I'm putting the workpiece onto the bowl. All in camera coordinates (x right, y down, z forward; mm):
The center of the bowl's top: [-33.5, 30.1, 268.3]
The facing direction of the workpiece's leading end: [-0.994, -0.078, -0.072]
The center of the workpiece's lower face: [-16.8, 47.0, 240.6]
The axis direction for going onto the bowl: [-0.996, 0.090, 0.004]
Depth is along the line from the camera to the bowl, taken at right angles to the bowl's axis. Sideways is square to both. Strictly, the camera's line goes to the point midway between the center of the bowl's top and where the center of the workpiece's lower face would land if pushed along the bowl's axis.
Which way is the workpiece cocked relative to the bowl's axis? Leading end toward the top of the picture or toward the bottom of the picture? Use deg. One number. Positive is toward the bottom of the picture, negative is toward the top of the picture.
-9

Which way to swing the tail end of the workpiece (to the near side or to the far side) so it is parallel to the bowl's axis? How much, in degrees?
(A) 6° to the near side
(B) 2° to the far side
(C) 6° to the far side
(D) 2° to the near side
A

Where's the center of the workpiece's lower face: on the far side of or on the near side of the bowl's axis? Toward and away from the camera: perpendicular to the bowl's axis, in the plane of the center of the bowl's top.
near side

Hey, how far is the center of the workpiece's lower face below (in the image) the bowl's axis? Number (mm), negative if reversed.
22.1
